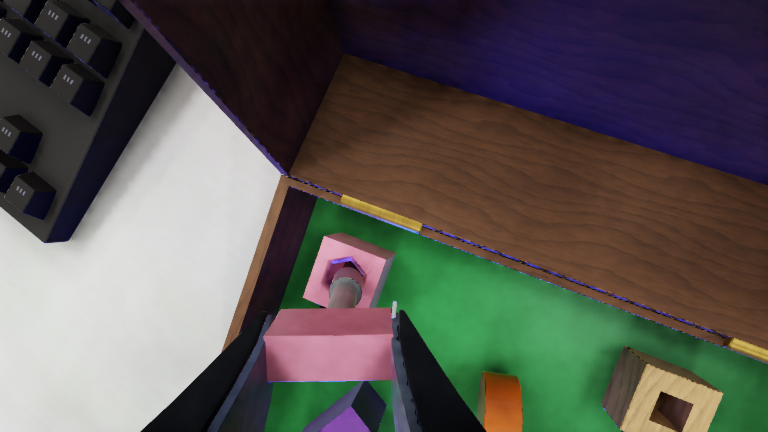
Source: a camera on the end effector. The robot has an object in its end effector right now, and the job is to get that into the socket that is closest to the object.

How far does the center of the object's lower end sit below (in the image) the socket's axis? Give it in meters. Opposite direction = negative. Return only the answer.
+0.0004

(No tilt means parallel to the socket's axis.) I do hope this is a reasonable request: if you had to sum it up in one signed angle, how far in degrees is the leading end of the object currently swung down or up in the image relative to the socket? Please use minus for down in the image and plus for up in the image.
+6.8°
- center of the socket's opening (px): (343, 279)
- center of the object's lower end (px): (348, 281)
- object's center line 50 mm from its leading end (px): (334, 337)
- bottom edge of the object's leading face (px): (348, 296)
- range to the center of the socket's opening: 16.5 cm
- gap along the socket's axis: 0.0027 m
